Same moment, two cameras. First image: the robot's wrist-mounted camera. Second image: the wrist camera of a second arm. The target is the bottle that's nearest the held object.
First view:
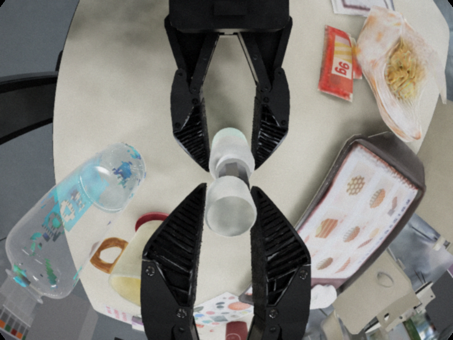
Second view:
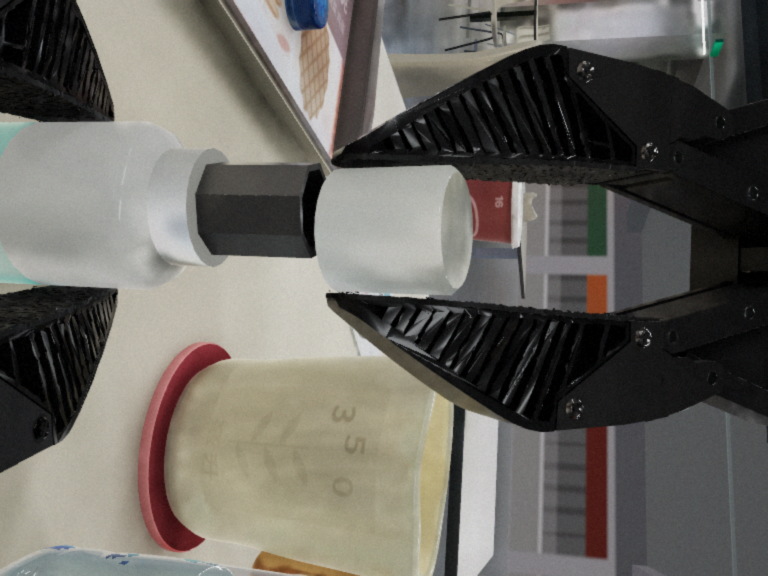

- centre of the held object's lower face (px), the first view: (228, 196)
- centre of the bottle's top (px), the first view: (234, 191)
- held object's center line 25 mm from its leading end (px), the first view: (230, 216)
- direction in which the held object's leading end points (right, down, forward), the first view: [-0.04, -0.29, 0.96]
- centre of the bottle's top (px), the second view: (315, 210)
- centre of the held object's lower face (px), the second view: (342, 230)
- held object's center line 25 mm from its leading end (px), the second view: (451, 230)
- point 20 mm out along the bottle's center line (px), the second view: (403, 212)
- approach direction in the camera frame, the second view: [-0.97, -0.04, 0.23]
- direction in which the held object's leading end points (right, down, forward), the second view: [-0.93, -0.03, 0.37]
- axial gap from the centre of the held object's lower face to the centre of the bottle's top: 6.2 mm
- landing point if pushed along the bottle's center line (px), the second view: (315, 230)
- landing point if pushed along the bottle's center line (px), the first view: (227, 190)

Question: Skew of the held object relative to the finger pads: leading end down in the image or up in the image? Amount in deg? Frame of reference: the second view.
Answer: 0°

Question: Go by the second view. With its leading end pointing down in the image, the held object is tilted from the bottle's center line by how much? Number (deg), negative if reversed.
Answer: 1

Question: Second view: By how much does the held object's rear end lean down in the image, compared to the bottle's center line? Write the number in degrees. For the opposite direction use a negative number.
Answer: -1

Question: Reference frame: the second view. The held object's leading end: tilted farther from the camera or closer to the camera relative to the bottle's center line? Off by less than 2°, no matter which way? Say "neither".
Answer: farther
